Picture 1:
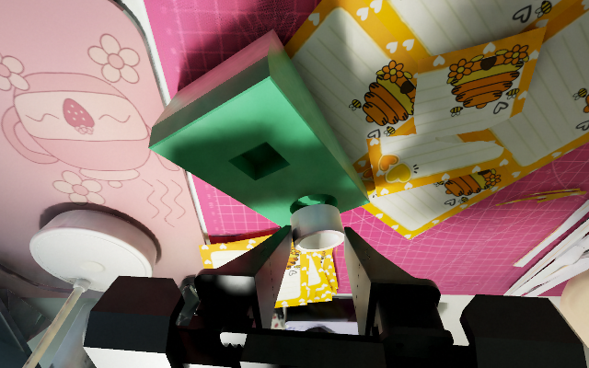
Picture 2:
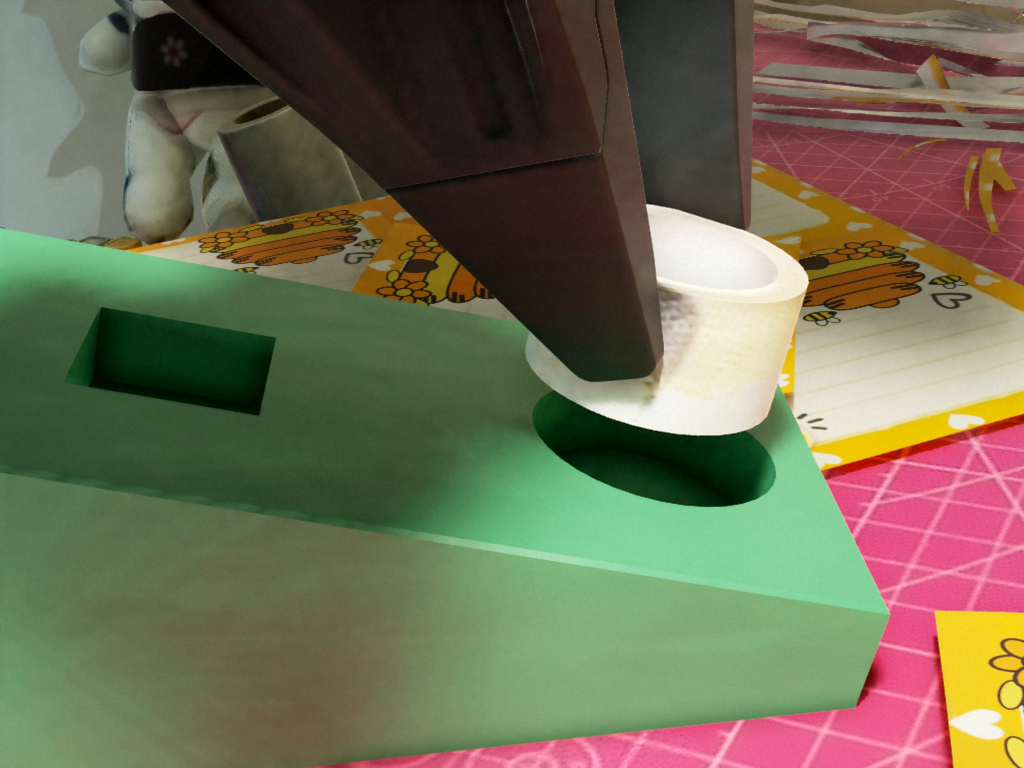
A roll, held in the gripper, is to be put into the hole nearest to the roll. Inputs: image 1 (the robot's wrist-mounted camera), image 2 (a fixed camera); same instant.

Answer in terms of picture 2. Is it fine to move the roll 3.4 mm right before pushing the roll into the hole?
Yes. It's already straight, so go ahead.
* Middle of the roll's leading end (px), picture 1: (314, 216)
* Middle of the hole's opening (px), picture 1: (313, 206)
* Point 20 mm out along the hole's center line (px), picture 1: (318, 232)
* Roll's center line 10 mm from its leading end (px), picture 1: (317, 229)
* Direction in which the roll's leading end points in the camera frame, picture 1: [-0.13, -0.82, 0.55]
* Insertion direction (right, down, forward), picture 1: [-0.13, -0.83, 0.54]
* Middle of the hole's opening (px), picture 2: (654, 441)
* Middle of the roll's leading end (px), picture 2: (647, 374)
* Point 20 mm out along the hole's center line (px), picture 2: (691, 312)
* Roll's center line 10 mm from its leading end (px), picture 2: (665, 308)
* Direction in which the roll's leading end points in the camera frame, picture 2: [-0.20, 0.89, 0.41]
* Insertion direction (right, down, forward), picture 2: [-0.21, 0.89, 0.41]
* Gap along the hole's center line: 9.6 mm
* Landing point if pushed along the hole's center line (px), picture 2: (630, 435)
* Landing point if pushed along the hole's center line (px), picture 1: (312, 204)
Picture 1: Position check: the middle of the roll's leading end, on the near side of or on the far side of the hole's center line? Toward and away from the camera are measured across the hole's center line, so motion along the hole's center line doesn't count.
Near side
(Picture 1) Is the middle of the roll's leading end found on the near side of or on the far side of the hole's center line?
Near side
